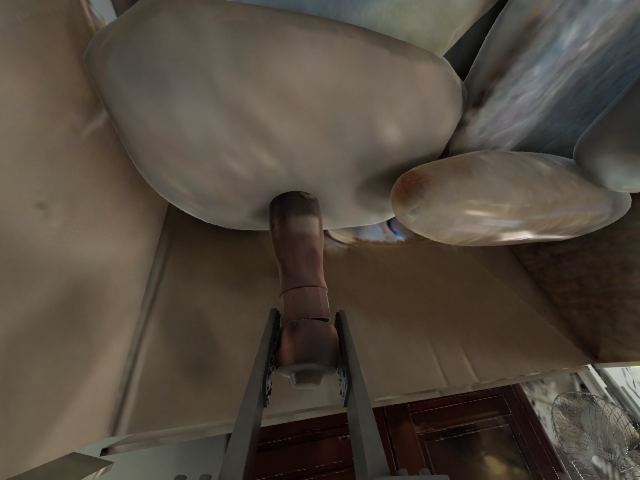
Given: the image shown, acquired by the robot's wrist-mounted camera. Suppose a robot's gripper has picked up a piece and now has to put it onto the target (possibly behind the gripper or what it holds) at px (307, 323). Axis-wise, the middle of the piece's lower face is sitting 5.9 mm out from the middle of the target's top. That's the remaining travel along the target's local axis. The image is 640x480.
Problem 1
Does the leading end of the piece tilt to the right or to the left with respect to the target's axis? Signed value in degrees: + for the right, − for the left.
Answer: 8.1
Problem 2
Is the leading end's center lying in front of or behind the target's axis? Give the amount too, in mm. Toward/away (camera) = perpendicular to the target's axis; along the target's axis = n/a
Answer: Can't tell exactly from this view: somewhere between 9.0 mm in front and 6.0 mm behind. I'd look again from closer, or from another side.
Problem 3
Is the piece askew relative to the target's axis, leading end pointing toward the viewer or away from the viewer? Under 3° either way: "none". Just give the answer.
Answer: away
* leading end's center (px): x=307, y=332
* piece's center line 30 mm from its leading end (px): x=306, y=385
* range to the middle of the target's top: 16.0 cm
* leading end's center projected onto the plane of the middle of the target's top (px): x=306, y=323
